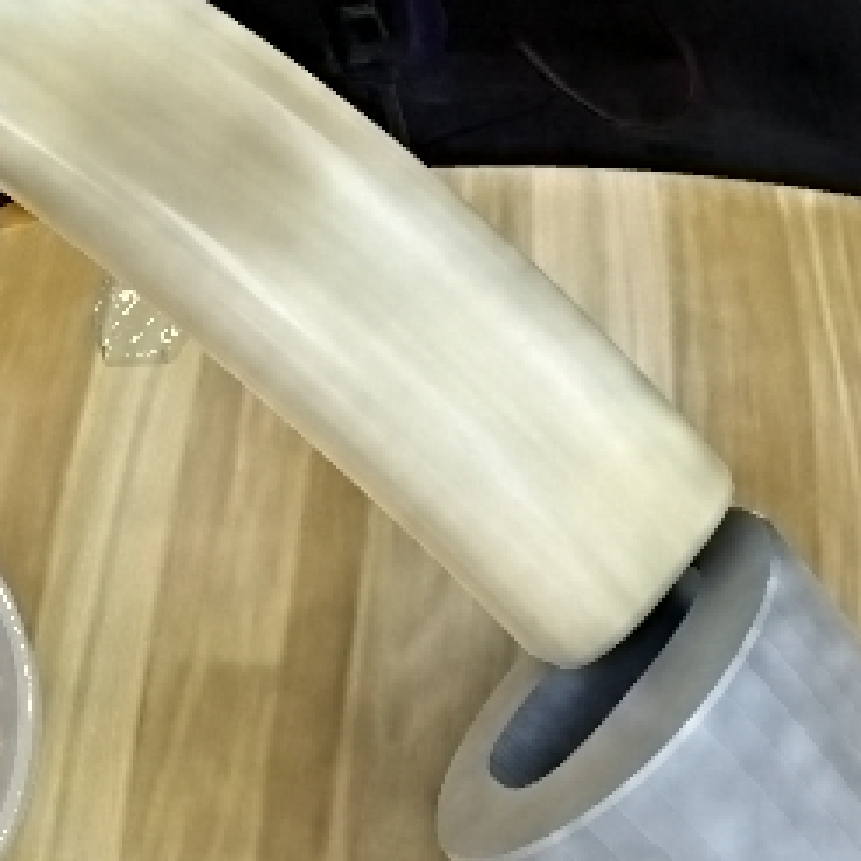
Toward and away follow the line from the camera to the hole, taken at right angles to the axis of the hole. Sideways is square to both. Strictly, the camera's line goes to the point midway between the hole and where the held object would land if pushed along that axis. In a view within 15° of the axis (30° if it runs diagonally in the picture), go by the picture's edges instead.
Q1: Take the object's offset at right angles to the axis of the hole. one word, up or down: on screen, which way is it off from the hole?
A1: up

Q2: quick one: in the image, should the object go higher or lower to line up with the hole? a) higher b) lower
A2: b

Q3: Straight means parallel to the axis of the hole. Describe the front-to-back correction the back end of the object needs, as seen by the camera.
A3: Leaning away from the camera
